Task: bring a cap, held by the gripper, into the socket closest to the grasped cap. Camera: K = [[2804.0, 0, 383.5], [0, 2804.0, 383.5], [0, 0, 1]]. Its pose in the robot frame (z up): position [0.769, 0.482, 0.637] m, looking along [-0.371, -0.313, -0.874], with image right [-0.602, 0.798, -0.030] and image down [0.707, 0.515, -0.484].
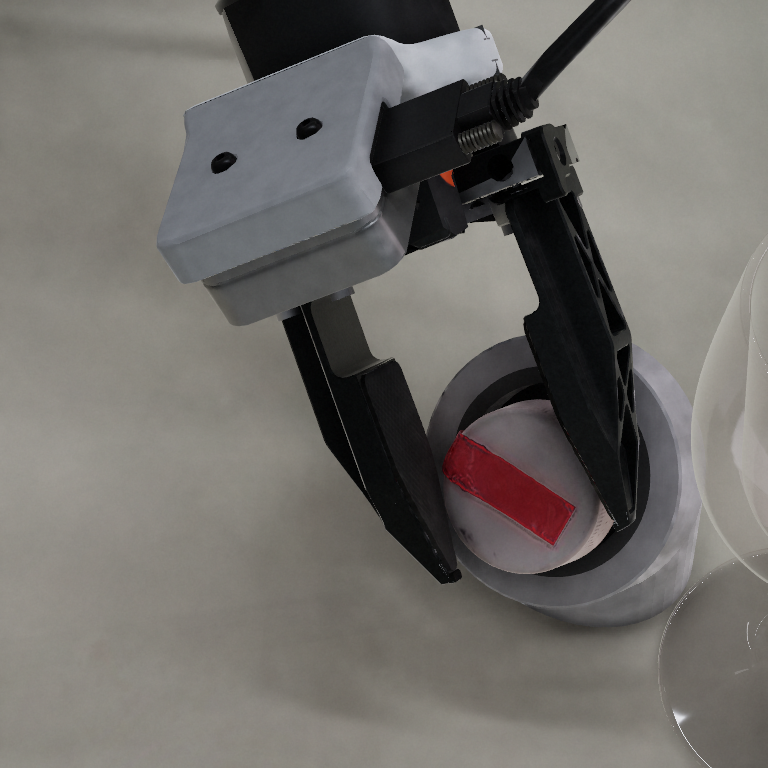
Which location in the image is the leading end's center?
(541, 482)

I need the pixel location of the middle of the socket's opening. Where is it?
(549, 471)

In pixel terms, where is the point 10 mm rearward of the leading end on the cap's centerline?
(526, 488)

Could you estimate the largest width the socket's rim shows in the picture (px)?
178 px

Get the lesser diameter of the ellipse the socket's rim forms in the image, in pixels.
164 px

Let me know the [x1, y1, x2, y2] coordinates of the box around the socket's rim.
[467, 383, 633, 560]

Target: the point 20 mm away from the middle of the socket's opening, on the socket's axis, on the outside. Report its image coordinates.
(517, 481)

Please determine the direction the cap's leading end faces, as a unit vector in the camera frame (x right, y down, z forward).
[0.41, -0.10, 0.91]

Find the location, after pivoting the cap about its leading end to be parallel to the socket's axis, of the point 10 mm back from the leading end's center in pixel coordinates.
(526, 488)

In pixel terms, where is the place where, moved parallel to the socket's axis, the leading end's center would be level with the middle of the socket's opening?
(553, 479)

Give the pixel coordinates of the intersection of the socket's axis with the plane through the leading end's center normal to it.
(537, 475)

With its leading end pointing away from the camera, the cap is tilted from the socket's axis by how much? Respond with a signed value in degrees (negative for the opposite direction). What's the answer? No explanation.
0

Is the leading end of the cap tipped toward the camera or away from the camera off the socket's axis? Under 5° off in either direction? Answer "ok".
ok

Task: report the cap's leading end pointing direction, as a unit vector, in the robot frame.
[-0.65, -0.01, -0.76]

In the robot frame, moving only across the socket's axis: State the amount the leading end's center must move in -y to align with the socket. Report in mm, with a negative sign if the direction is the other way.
1.8

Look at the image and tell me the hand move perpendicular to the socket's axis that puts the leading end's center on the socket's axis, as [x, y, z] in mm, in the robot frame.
[-0.7, -1.8, 0.6]

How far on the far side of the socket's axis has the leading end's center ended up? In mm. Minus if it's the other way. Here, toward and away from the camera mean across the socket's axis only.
-0.5

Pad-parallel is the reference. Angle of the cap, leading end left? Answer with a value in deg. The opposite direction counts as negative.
-3

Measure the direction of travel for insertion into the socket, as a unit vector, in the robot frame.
[-0.65, 0.00, -0.76]
